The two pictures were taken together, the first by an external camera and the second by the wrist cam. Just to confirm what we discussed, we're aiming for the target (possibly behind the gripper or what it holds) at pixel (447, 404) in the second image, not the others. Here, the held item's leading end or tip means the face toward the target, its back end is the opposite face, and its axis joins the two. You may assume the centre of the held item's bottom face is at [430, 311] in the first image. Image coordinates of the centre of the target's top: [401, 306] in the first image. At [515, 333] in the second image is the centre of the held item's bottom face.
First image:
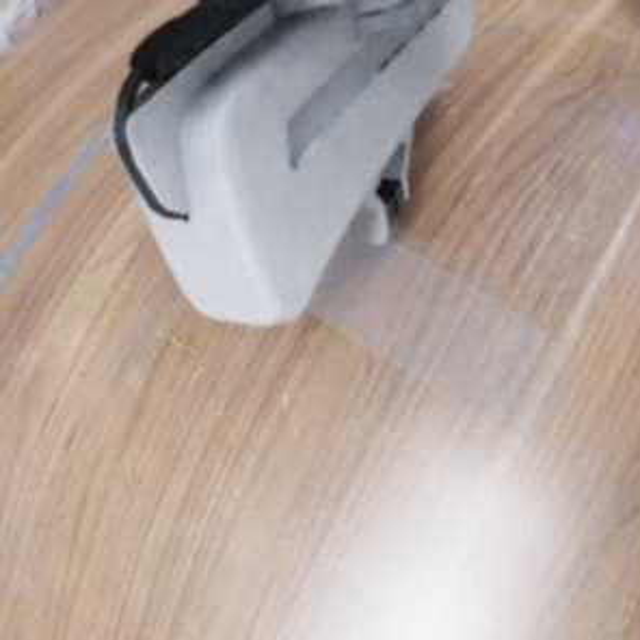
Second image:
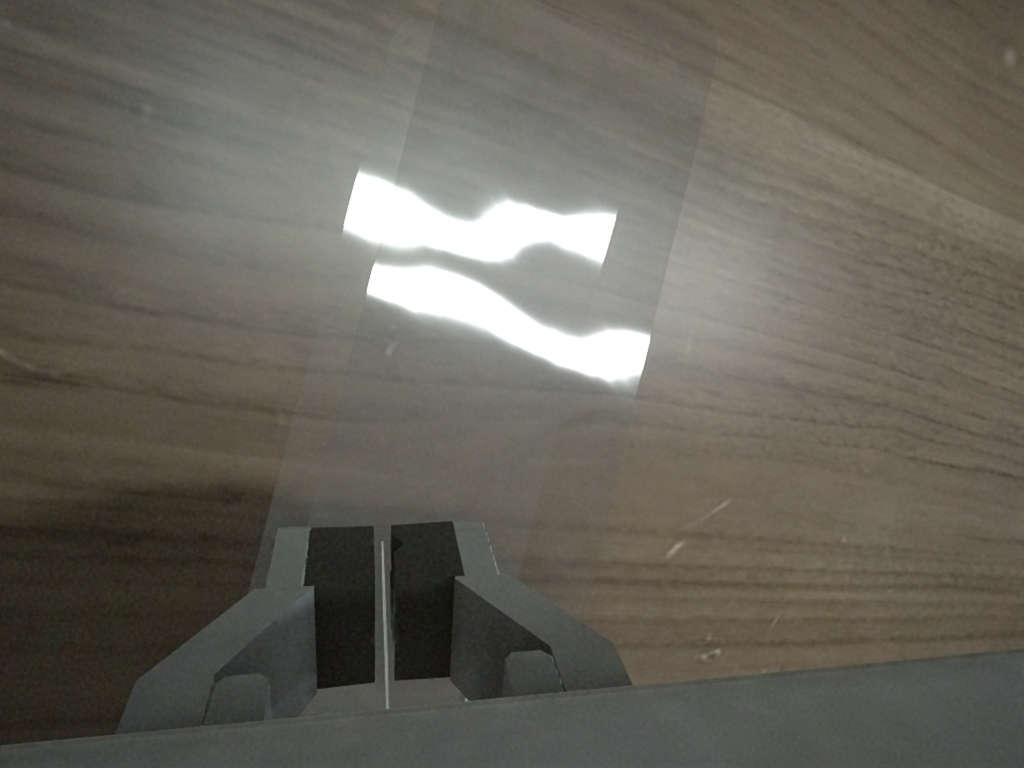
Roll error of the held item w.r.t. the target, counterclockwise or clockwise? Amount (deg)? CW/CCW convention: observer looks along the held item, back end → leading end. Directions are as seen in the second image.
1 degree clockwise
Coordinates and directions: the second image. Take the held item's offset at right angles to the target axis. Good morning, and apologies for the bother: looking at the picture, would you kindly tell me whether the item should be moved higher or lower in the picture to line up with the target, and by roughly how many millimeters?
Lower, by 18.5 mm
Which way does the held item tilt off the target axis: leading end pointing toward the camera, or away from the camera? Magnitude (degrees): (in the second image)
1 degree away
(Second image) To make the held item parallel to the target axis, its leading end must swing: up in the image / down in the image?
Up
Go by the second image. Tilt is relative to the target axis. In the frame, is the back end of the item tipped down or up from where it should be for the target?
up
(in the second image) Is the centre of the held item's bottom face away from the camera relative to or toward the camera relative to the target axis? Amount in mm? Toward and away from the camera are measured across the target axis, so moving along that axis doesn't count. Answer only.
1.2 mm away
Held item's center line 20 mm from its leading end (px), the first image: [435, 294]
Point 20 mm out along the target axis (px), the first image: [401, 290]
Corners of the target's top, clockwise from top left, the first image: [324, 201], [552, 332], [496, 432], [254, 286]
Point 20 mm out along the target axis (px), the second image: [478, 419]
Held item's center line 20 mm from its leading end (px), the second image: [561, 331]
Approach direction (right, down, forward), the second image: [-0.38, -0.13, 0.91]
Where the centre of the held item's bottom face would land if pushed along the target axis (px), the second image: [478, 327]
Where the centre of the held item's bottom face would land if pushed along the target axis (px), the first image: [427, 327]
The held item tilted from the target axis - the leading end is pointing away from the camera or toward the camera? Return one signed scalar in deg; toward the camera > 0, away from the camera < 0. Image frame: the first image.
-1
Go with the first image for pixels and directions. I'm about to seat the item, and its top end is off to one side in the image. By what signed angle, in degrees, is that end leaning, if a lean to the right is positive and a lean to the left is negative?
4°
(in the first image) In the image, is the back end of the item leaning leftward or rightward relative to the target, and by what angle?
Rightward, 4°
